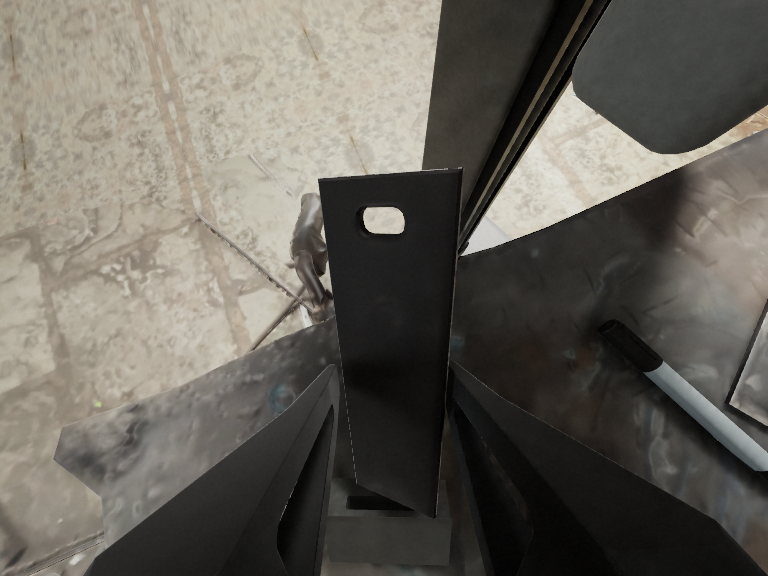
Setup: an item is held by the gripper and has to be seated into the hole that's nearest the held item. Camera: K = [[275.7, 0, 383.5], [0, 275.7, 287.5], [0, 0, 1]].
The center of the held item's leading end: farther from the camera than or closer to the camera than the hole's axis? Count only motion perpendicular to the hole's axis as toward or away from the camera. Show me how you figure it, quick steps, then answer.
Leading end at [394, 497], hole at [385, 503]
Gap along the axis ≈ 23.4 mm
Pushed straight in, it lands at [395, 525]
Its miss has a component of 23.2 px closer to the camera
Scale that way ≈ 1.98 px/mm
Offset = 23.2 / 1.98 = 11.7 mm
Answer: closer
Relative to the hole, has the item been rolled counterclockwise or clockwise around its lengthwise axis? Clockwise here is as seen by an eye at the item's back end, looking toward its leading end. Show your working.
Across its leading end, its midline runs from [357, 480] to [436, 515]
Matched to the hole, that would run from [353, 496] to [436, 498]
So it's rolled about 21° clockwise
Answer: clockwise
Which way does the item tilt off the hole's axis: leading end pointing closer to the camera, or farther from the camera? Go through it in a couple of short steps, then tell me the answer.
If it were straight, the item would be seen about 32° from end-on
It's seen about 26° from end-on
Its back end leans 32 - 26 = 6° closer to the camera, so its leading end points farther from the camera
Answer: farther
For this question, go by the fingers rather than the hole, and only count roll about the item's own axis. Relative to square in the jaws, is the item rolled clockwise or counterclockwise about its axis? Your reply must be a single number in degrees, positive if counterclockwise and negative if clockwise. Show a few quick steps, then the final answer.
Across its leading end, its midline runs from [357, 480] to [436, 515]
Square in the fingers, that would run from [352, 499] to [436, 494]
So it's rolled about 25° clockwise
Answer: -25
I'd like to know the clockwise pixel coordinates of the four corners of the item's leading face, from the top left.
[359, 476], [437, 511], [434, 520], [355, 484]
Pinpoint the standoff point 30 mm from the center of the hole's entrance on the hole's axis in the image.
[383, 466]
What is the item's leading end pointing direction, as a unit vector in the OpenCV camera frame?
[0.03, 0.90, 0.44]
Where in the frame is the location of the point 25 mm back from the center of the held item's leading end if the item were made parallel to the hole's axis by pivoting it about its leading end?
[393, 462]
